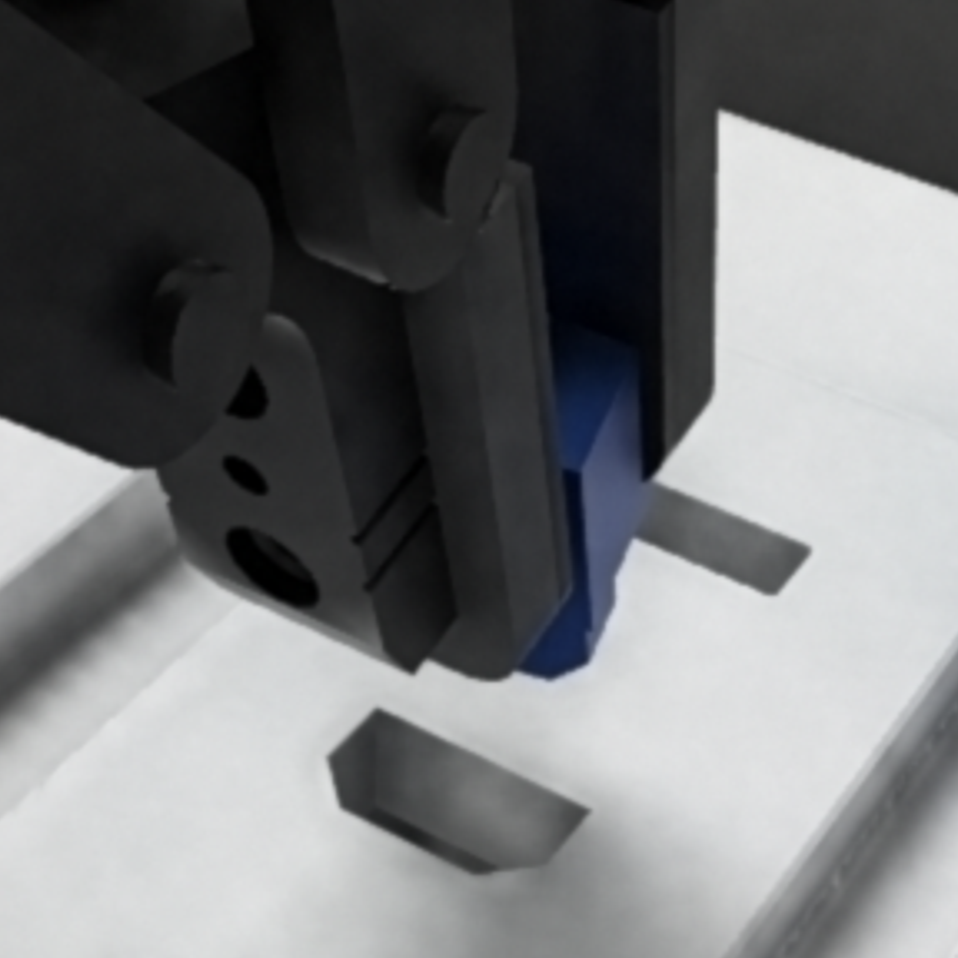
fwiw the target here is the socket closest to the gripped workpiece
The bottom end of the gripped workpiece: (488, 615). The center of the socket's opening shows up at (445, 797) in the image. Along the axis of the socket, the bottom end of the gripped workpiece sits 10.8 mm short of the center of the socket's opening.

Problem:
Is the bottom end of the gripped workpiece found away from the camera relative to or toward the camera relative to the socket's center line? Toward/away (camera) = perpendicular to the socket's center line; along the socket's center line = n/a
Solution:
away
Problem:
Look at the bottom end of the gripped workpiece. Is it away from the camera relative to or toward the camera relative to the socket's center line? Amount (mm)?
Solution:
away, 8 mm
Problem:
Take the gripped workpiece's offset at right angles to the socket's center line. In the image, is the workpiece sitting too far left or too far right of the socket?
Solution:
Right
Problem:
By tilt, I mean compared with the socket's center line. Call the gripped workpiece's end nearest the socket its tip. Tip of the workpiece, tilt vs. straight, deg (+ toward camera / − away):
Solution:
-11°
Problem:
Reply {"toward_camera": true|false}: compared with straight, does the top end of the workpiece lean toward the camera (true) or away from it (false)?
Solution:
{"toward_camera": true}
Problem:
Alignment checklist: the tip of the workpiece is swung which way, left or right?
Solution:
right
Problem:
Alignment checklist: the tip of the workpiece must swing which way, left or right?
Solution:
left
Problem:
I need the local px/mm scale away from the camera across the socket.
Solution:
10.0
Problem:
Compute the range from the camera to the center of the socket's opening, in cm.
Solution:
15.7 cm
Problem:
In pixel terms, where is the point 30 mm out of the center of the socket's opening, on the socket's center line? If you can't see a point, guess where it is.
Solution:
(461, 462)
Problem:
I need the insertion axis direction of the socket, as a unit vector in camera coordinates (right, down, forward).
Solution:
[-0.06, 0.68, 0.73]
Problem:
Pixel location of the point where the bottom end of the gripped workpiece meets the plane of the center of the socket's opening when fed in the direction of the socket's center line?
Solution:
(481, 724)
